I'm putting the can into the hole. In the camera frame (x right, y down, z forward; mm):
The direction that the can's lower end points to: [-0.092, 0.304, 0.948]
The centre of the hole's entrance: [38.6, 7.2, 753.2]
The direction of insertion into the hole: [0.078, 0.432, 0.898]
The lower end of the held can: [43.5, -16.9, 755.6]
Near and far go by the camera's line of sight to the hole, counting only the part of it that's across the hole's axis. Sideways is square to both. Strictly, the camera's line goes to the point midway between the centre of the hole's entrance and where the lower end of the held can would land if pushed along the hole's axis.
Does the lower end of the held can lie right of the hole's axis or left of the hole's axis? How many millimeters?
right, 6 mm
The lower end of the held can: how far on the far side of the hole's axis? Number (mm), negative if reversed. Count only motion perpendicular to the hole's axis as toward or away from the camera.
22
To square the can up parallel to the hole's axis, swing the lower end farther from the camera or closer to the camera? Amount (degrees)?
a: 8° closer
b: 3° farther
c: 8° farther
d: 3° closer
a
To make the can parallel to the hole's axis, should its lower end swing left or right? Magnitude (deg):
right, 9°
